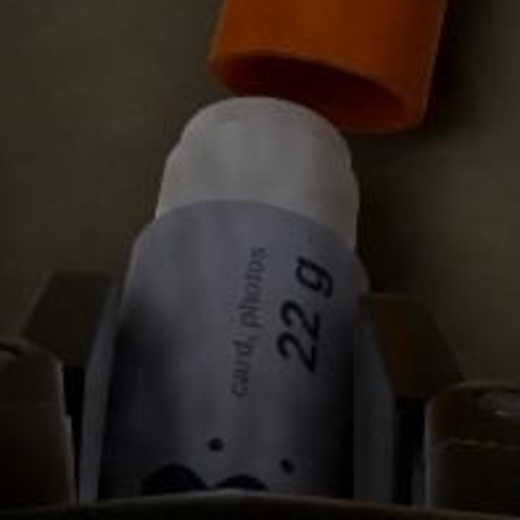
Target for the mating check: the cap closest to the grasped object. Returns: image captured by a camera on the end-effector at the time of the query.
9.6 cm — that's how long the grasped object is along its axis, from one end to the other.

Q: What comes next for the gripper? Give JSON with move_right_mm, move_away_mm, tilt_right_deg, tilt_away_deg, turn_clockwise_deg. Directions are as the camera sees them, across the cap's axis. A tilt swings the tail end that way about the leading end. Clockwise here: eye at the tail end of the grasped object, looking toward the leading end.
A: {"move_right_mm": 4.1, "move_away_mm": -0.2, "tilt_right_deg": -4, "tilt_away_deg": 26, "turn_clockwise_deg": 0}
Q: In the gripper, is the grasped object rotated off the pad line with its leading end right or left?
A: Right
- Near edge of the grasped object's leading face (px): (273,98)
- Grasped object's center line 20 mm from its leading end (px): (246,289)
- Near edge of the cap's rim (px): (321,63)
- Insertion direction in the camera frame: [0.27, -0.90, 0.35]
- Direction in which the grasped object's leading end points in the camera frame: [0.21, -0.65, 0.73]
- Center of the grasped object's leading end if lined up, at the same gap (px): (297,164)
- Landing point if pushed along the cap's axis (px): (280,86)
